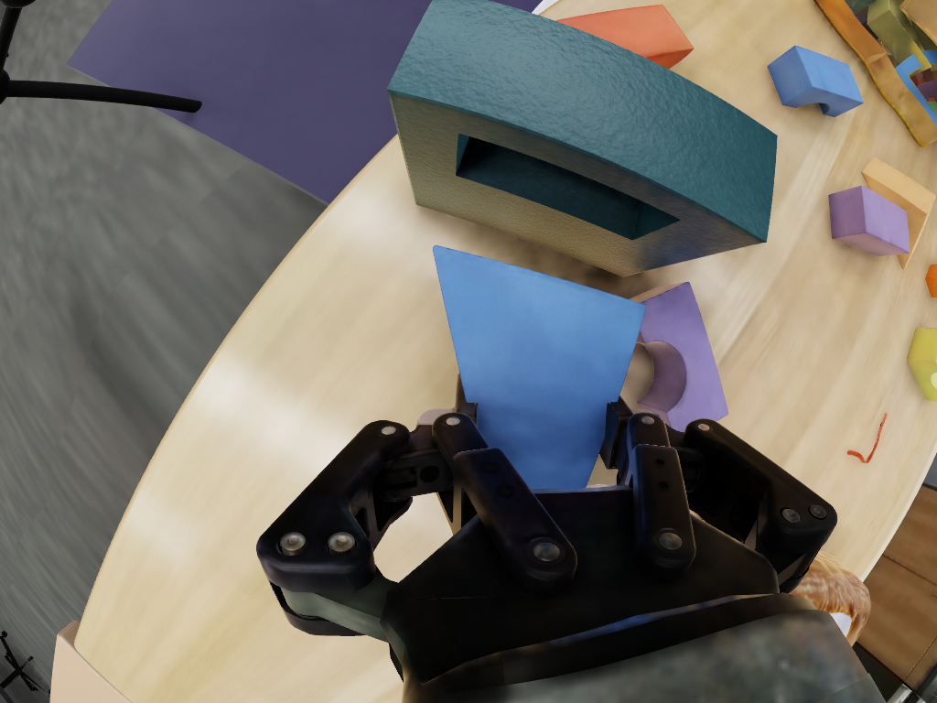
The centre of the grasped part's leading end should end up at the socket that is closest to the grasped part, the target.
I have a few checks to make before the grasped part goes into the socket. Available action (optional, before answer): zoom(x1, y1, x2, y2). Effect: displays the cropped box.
zoom(340, 50, 820, 530)
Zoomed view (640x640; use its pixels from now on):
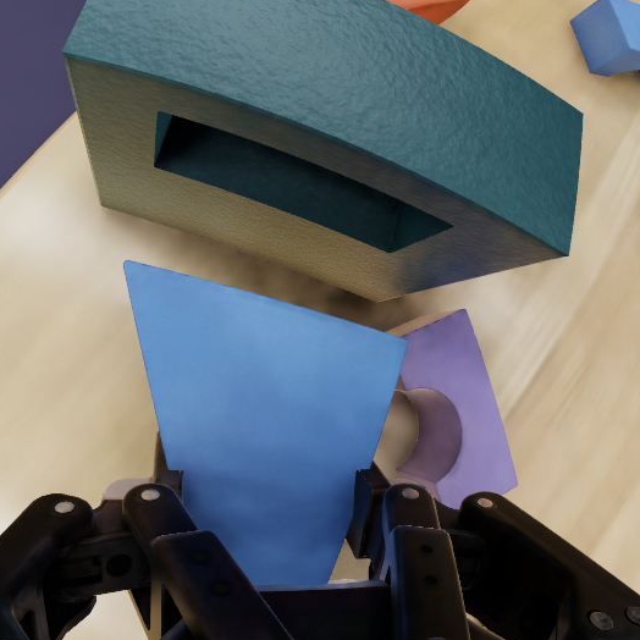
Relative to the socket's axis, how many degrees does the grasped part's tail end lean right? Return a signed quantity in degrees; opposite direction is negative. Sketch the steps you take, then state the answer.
Leading end at (261, 297)
50 mm back along its center line: (212, 471)
If it were straight, that would be at (204, 474)
The difference has a component of 7.3 px right
At about 3.62 px/mm, that's 7.3 / 3.62 = 2.0 mm
Its tail end leans asin(2.0 / 50) = 2° that way, so its leading end points left
=> 2
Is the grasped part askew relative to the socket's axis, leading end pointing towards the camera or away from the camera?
Towards
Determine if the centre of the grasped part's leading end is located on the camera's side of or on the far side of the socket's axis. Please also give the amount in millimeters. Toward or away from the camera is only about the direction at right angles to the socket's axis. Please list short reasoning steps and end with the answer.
Leading end at (261, 297), socket at (293, 188)
Gap along the axis ≈ 28.9 mm
Pushed straight in, it lands at (290, 202)
Its miss has a component of 13.5 px away from the camera
Scale that way ≈ 1.3 px/mm
Offset = 13.5 / 1.3 = 10.4 mm
=> Far side, 10.4 mm
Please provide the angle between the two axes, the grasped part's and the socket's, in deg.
8 degrees
